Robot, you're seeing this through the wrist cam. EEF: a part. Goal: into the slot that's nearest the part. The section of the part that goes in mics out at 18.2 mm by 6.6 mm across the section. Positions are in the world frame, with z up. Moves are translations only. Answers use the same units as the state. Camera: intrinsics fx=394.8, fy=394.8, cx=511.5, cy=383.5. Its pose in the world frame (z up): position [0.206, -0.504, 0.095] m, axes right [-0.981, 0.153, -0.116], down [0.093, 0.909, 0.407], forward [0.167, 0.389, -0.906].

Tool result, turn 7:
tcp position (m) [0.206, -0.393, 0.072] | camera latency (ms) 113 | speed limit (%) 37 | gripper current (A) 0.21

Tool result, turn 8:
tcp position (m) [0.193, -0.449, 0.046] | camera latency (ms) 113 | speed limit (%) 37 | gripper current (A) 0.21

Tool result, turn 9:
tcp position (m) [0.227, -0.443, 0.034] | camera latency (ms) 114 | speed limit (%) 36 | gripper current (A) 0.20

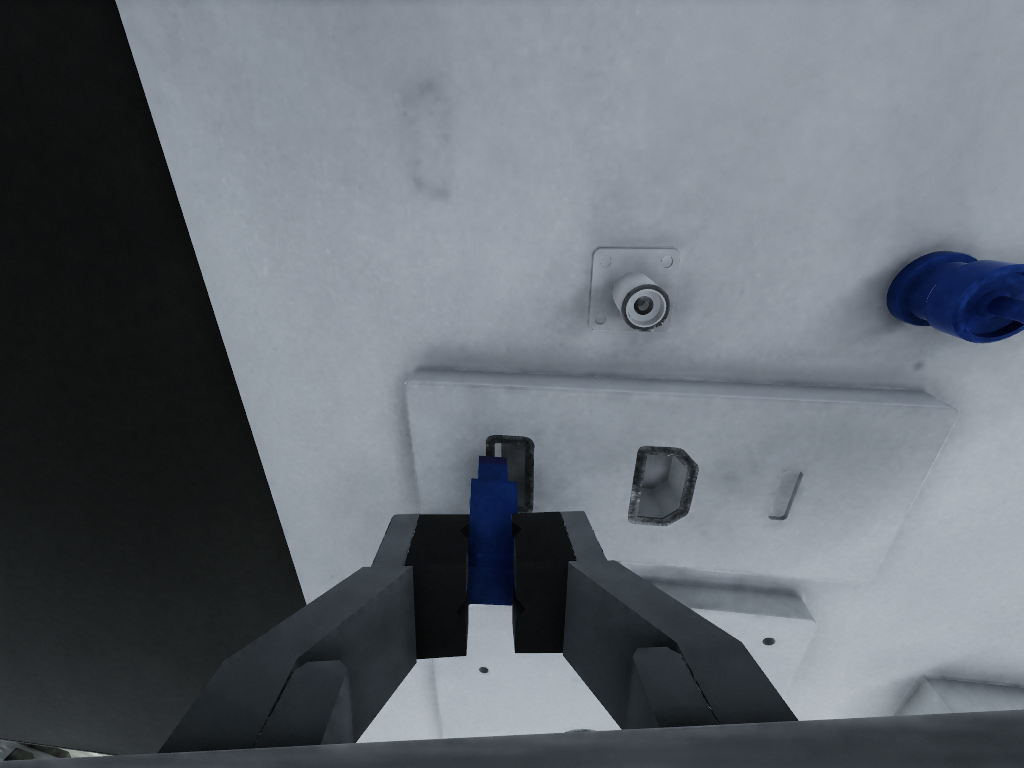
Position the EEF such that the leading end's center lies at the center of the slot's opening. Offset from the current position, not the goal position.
[-0.004, 0.001, -0.005]
